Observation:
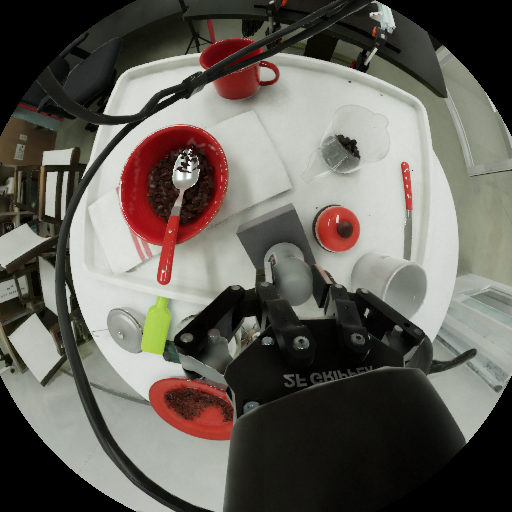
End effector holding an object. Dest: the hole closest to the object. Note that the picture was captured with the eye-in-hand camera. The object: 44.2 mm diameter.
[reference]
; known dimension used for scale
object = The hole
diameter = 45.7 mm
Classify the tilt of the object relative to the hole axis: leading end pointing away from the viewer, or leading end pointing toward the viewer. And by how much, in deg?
Away, 9°

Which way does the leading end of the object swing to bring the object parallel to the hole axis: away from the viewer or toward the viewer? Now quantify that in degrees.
Toward, 9°

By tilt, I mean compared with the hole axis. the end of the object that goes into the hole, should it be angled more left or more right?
right

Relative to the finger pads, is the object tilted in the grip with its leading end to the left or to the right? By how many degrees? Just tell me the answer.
0°

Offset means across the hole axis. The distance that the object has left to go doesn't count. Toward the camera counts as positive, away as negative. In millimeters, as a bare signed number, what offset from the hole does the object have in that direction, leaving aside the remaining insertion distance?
2

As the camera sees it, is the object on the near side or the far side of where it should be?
the near side
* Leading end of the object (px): (284, 261)
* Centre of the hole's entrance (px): (284, 260)
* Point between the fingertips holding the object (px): (290, 273)
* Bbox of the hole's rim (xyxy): [264, 242, 304, 277]
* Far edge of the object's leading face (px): (287, 279)
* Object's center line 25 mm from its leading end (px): (287, 270)
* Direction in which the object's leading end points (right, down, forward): [0.00, -0.31, 0.95]
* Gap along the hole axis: 7 mm
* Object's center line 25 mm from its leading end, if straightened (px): (286, 274)
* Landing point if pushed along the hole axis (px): (283, 259)
